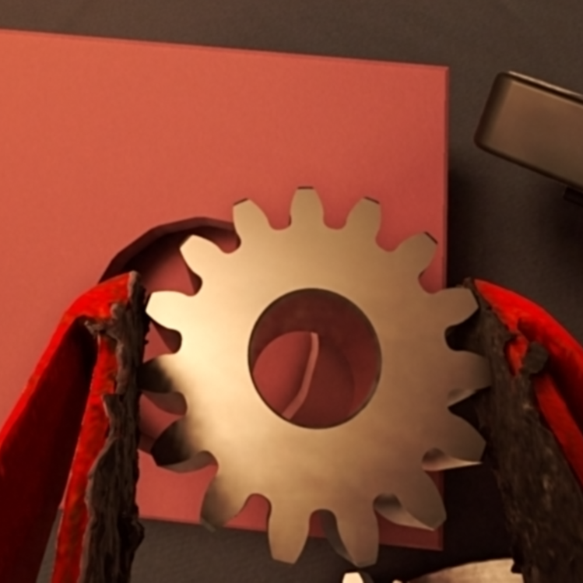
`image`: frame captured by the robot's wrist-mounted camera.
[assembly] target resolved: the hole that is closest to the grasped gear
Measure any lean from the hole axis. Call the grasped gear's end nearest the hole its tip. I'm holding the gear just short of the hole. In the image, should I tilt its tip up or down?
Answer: Up
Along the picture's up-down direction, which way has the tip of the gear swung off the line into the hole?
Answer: Downward
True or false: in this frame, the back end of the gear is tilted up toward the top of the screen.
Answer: True
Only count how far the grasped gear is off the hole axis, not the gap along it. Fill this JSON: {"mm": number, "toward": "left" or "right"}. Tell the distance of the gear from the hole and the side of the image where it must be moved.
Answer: {"mm": 17, "toward": "left"}
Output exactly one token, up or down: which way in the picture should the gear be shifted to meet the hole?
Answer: up
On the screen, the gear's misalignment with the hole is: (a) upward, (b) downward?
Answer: (b) downward
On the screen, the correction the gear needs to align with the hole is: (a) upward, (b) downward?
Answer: (a) upward
